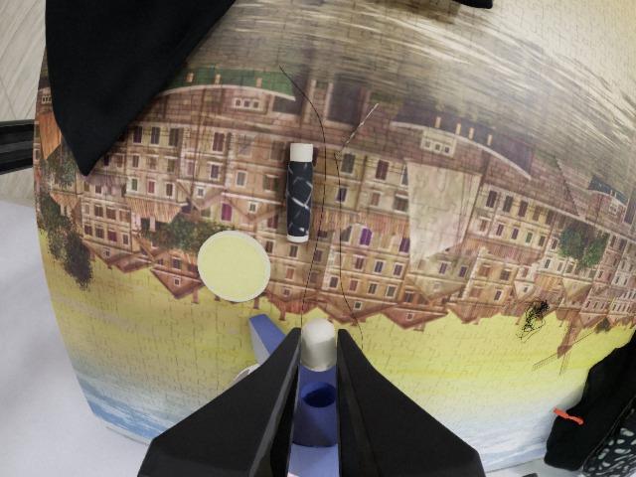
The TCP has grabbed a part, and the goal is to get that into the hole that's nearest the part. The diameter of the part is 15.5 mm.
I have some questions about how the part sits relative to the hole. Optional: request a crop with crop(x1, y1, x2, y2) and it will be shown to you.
crop(210, 250, 390, 430)
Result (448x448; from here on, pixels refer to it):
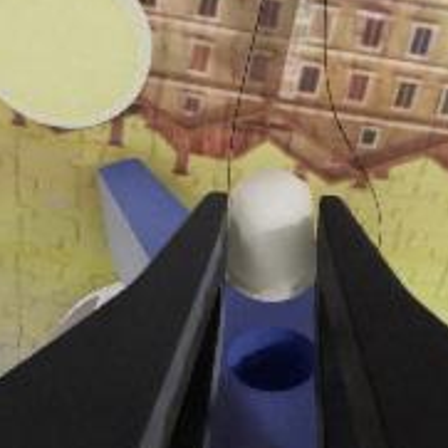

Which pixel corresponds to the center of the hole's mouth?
(273, 357)

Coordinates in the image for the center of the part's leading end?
(271, 261)

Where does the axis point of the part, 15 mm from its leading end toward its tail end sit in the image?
(271, 200)

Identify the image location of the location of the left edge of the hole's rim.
(227, 357)

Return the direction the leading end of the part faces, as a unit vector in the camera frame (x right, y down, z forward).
[0.01, 0.86, 0.51]

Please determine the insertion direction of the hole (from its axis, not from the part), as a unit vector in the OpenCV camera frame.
[0.00, 0.95, 0.32]

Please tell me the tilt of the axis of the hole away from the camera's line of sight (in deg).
41 deg

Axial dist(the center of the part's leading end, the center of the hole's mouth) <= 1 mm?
no

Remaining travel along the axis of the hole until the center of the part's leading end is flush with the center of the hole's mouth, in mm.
29.2 mm

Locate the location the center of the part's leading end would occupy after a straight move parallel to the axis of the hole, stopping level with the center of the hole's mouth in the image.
(271, 377)

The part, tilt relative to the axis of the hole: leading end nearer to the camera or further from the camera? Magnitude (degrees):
further, 12 deg

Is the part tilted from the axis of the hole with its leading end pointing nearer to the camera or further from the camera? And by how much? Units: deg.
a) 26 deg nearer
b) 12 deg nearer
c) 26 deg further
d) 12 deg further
d

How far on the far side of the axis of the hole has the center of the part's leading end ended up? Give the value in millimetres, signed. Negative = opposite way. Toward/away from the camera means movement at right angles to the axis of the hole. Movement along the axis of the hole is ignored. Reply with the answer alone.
-5.0
